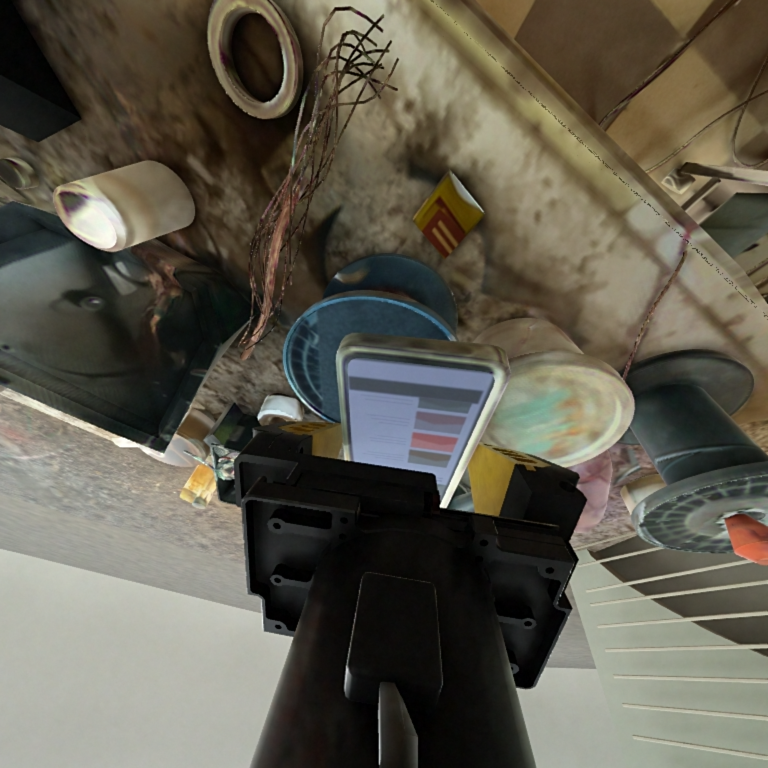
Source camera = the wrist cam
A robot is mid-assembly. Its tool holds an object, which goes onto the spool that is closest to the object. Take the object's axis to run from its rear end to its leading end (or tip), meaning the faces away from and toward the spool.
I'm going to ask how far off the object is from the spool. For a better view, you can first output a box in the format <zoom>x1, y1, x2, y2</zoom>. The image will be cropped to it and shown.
<zoom>250, 170, 660, 580</zoom>
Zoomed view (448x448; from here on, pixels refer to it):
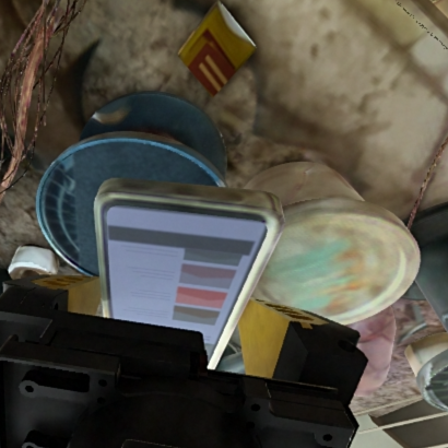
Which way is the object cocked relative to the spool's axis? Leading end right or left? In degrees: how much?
Right, 1 degree
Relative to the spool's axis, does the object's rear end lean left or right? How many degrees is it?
Left, 1 degree
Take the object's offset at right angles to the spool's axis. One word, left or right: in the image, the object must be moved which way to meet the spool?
left
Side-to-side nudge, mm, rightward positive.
-28.8 mm
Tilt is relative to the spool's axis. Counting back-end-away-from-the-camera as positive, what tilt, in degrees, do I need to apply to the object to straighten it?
-4 degrees
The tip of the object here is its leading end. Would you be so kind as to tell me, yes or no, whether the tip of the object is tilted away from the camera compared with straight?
No
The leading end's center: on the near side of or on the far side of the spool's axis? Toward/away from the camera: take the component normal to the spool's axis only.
Far side
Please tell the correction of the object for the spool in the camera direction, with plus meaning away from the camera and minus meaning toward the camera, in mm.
-13.6 mm
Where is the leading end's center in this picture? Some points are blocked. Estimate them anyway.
(169, 294)
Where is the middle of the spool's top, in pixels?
(133, 227)
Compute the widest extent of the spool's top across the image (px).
191 px
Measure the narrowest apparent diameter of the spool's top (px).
142 px
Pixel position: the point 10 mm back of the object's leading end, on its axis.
(168, 309)
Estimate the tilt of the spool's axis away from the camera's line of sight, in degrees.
43 degrees
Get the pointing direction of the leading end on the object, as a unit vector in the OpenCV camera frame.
[0.14, -0.72, 0.68]
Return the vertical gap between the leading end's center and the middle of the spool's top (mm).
40.4 mm
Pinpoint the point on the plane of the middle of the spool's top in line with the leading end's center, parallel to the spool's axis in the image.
(173, 247)
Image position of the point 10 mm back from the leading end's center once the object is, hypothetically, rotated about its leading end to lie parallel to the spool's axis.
(168, 308)
